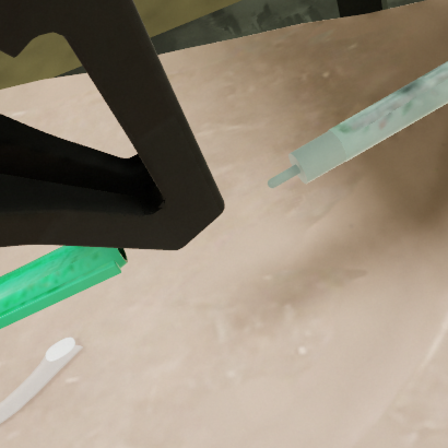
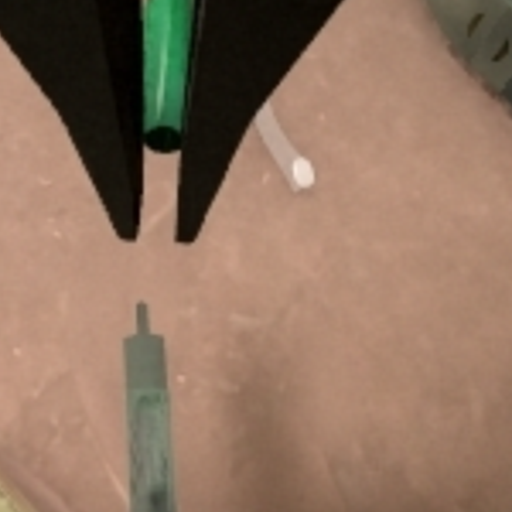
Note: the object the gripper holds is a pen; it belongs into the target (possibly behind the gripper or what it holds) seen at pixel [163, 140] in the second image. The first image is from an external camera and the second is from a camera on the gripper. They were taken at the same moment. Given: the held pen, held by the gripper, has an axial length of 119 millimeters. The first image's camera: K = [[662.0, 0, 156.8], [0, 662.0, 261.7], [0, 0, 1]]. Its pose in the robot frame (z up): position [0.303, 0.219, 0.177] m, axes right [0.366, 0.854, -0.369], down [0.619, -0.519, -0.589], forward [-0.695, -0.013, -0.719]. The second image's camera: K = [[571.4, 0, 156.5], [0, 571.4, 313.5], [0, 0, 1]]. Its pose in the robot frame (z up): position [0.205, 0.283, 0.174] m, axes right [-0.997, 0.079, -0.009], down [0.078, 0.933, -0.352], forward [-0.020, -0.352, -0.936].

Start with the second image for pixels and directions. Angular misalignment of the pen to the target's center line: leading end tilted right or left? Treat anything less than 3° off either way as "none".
left
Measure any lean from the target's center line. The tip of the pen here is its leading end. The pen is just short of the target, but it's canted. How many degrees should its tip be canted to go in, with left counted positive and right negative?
-7°
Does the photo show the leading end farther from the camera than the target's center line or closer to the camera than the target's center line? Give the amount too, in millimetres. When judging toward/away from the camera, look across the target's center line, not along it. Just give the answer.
1.7 mm farther
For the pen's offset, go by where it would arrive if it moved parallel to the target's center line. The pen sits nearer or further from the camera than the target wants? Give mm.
Further, 1.7 mm.
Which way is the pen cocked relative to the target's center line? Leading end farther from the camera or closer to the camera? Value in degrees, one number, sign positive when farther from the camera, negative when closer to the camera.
0
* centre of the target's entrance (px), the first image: [118, 244]
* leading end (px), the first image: [268, 185]
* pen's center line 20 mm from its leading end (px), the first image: [351, 137]
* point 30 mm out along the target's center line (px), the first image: [245, 182]
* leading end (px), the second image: [141, 301]
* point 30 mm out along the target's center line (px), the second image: [154, 279]
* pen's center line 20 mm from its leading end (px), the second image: [147, 413]
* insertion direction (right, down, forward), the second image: [0.06, -0.93, 0.35]
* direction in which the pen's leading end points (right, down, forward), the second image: [-0.06, -0.94, 0.34]
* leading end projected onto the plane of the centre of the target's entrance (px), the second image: [153, 144]
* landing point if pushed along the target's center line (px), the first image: [123, 255]
